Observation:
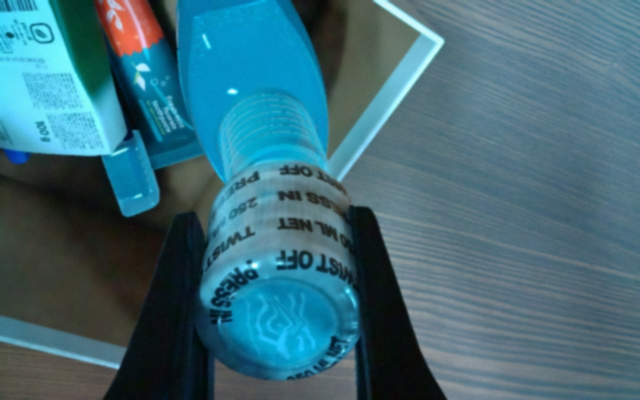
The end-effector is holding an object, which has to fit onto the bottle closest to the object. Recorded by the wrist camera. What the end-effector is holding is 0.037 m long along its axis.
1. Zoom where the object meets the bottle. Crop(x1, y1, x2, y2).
crop(140, 110, 430, 400)
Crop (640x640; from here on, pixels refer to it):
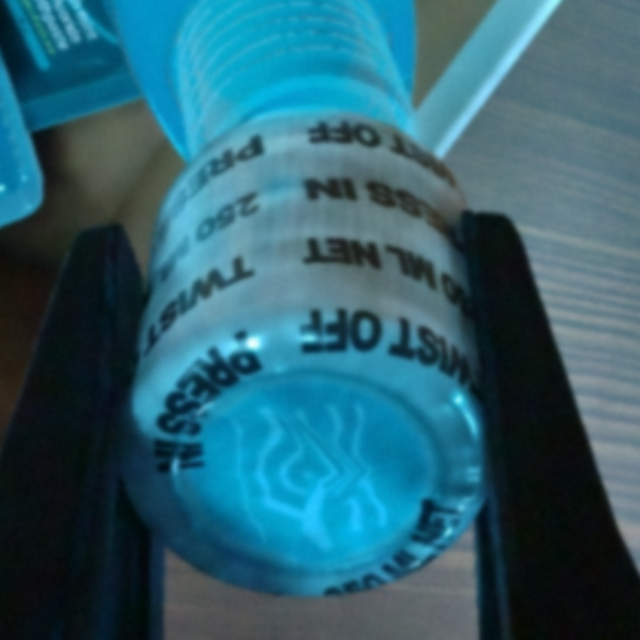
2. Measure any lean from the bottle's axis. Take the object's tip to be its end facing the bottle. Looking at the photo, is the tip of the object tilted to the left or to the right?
To the right.
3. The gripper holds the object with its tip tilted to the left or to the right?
The tip is tilted to the right.
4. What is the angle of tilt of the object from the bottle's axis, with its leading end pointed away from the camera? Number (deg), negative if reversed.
+6
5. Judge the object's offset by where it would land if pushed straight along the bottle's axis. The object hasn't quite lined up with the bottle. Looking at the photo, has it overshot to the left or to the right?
It has overshot to the left.
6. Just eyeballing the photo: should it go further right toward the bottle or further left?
It should go further right.
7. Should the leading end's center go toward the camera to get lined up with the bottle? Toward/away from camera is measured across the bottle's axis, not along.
yes
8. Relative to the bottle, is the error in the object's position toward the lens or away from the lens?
Away from the lens
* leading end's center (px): (316,231)
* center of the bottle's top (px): (312,172)
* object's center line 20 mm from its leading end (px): (311,350)
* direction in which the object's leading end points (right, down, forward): [-0.03, -0.53, 0.85]
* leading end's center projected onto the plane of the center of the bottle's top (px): (310,208)
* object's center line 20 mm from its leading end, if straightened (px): (350,360)
